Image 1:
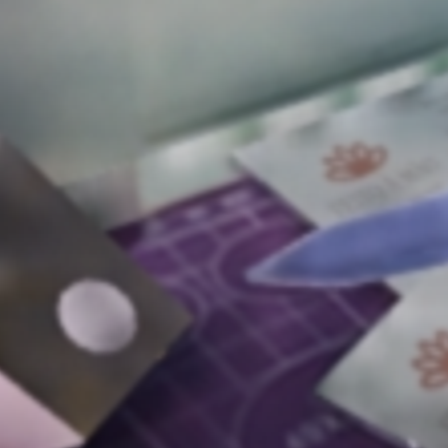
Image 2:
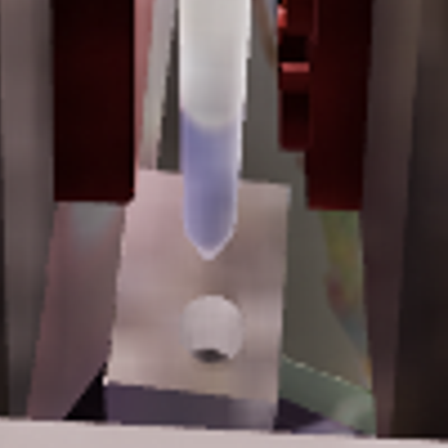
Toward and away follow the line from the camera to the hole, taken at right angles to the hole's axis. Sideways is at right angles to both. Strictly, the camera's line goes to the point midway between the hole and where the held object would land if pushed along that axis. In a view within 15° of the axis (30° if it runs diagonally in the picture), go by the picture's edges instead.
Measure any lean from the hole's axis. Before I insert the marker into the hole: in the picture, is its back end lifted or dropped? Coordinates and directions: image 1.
Dropped
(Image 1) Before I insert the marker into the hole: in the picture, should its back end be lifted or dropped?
Lifted
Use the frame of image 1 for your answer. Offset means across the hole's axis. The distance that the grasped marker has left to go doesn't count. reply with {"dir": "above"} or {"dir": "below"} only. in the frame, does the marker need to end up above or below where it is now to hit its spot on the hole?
{"dir": "above"}
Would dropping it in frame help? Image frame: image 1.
No
